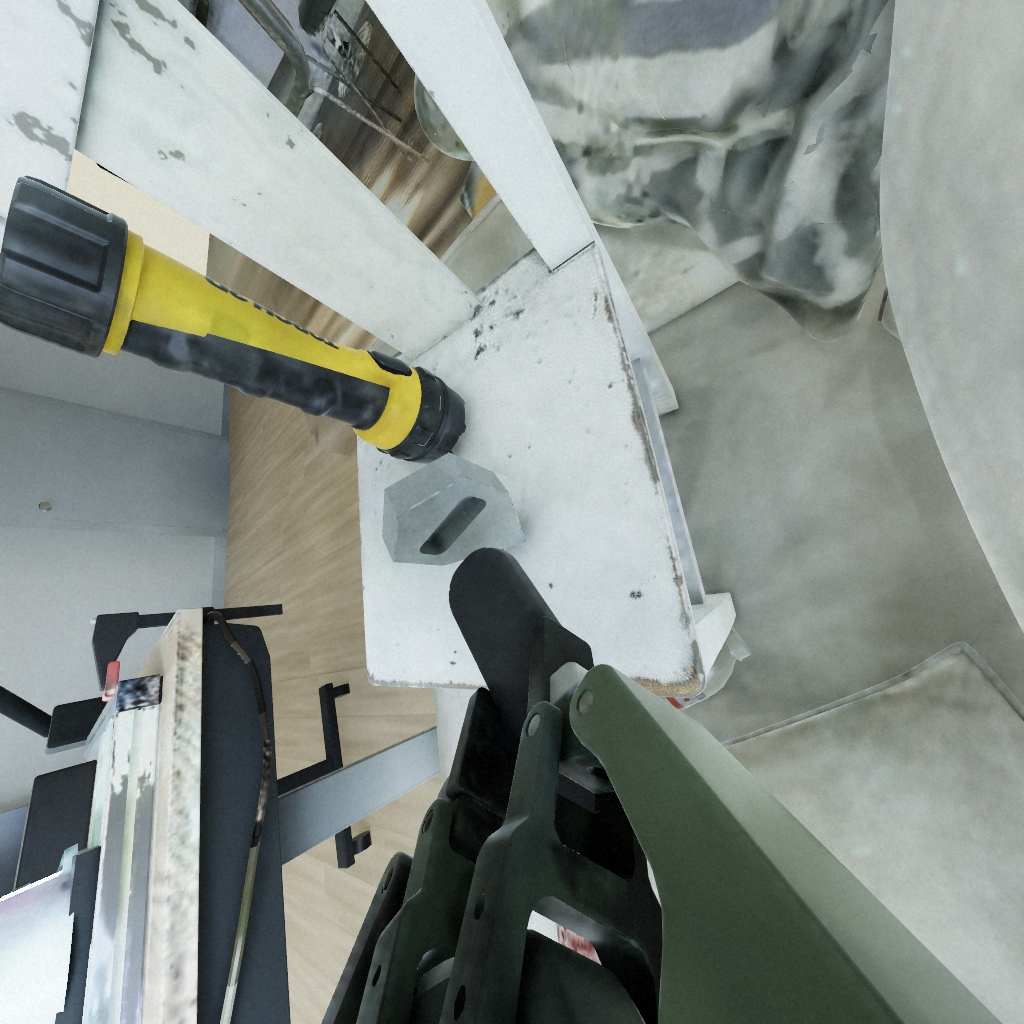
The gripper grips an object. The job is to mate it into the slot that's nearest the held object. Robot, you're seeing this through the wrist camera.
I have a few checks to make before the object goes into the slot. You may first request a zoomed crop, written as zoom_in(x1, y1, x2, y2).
zoom_in(330, 390, 590, 650)
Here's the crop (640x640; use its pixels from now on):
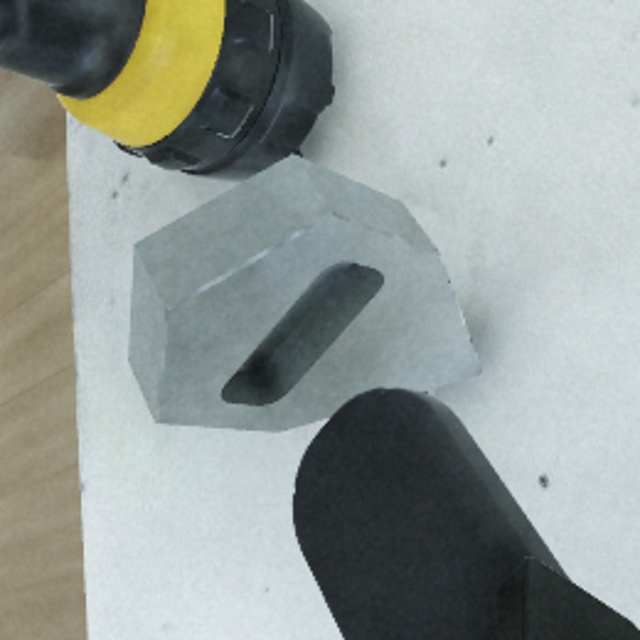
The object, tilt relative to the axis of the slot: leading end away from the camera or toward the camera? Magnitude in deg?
away, 4.1°
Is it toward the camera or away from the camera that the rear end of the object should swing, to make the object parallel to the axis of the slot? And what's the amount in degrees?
away, 4.1°
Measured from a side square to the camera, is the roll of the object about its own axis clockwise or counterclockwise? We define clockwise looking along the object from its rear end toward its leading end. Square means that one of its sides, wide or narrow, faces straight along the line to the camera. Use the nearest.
counterclockwise
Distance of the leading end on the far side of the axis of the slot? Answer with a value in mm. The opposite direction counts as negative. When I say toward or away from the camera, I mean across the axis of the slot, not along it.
5
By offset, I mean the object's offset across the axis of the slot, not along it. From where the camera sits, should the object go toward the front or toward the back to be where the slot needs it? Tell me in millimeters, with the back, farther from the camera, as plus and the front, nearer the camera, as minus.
-5 mm
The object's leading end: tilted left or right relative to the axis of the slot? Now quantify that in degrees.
0.0°
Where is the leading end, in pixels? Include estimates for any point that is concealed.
(342, 422)
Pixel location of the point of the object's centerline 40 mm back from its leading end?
(445, 600)
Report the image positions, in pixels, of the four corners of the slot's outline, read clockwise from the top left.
(334, 256), (393, 275), (274, 408), (210, 401)
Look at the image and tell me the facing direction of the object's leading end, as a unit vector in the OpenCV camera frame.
[-0.50, -0.66, 0.57]
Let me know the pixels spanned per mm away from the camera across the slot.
2.8
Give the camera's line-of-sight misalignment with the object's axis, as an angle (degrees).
58.1°
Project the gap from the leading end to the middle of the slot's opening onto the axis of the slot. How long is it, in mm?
18 mm
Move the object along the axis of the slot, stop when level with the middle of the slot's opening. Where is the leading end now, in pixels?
(302, 354)
